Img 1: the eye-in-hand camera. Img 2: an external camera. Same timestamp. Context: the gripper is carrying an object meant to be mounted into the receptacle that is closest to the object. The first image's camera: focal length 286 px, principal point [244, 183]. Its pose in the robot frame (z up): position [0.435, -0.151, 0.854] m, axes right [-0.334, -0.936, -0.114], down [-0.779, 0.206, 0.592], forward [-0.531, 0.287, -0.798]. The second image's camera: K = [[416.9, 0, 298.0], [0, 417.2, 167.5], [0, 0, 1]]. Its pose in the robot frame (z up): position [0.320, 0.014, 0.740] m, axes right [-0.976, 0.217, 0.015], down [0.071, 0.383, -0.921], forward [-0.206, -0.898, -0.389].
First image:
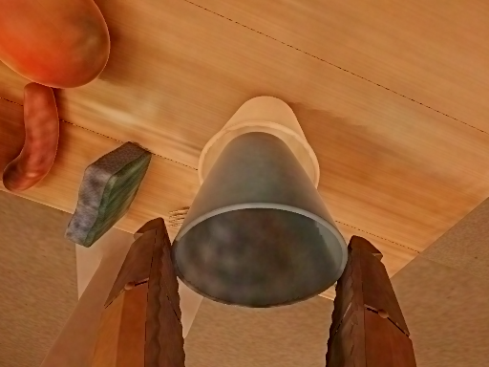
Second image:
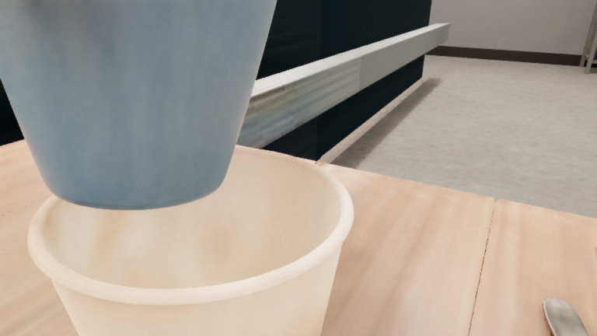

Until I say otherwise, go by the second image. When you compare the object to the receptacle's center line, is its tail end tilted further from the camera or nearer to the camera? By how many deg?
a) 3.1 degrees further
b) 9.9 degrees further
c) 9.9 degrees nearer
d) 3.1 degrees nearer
a
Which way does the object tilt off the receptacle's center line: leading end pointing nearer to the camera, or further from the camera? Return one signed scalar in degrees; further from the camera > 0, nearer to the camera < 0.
-3.1
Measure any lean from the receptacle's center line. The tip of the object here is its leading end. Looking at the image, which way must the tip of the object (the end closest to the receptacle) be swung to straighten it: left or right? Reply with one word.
right
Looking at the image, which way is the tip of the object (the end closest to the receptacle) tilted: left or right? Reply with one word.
left
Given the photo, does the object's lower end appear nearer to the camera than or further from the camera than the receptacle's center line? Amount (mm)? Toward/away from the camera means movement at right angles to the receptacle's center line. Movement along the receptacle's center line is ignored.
Further, 7 mm
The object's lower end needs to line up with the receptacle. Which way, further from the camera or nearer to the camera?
Nearer
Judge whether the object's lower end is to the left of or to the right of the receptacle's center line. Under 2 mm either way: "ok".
Left
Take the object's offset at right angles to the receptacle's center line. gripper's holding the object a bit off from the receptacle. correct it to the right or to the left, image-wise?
to the right
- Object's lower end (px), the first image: [256, 161]
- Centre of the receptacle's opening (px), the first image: [257, 179]
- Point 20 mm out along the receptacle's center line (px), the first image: [254, 196]
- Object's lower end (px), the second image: [140, 179]
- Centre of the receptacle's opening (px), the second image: [201, 196]
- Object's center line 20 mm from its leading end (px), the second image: [139, 113]
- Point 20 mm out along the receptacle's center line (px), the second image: [196, 132]
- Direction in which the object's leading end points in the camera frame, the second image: [-0.10, 0.95, 0.31]
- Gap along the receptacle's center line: 4 mm
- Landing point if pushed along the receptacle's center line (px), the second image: [142, 193]
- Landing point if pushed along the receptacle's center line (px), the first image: [256, 158]
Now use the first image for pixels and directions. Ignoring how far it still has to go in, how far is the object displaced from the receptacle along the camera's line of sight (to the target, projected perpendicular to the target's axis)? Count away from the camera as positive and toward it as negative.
-18 mm
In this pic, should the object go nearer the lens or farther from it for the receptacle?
Farther
